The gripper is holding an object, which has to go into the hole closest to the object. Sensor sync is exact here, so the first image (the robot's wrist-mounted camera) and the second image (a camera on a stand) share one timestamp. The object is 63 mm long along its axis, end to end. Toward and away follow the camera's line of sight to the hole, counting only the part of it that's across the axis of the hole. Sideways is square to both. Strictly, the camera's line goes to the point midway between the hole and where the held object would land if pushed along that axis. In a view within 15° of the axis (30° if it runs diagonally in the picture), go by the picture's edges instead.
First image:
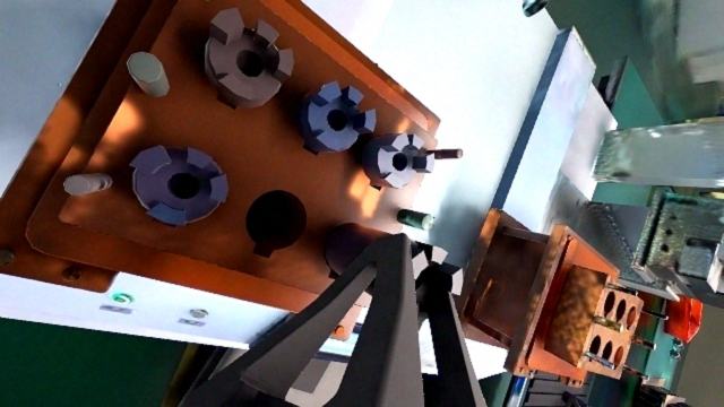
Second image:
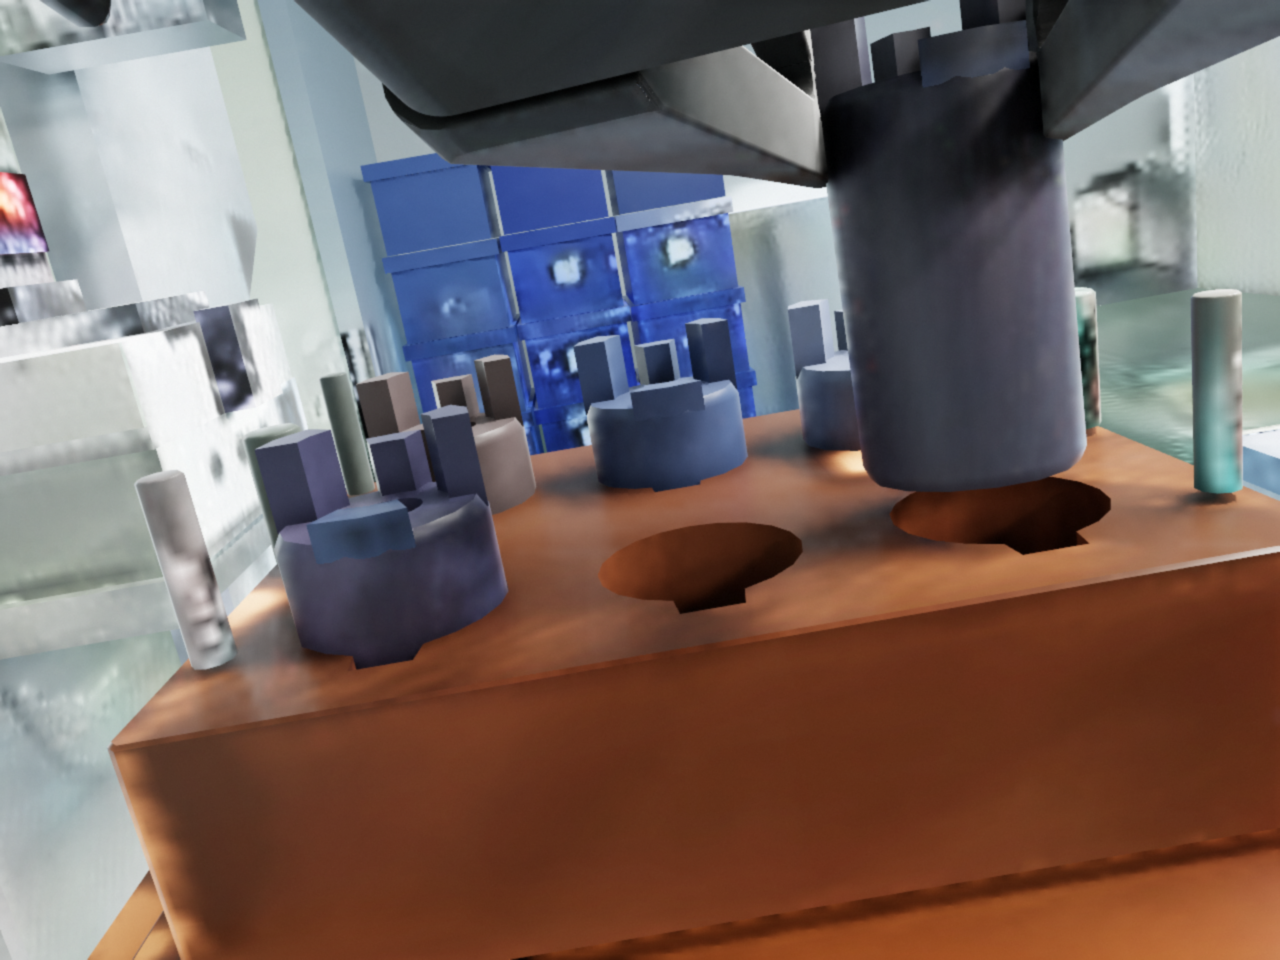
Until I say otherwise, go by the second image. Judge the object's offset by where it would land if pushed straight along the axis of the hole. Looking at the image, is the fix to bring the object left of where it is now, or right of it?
The fix is to bring it right.

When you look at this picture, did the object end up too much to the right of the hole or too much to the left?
left

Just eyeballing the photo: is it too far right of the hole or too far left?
It's too far left.

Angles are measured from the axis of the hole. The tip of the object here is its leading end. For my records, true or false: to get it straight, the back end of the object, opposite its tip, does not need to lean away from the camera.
True

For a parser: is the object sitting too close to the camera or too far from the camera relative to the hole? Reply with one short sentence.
It is too far from the camera.

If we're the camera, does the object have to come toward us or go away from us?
toward us

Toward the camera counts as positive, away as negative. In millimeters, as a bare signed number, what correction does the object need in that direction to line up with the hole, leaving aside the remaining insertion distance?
1.3
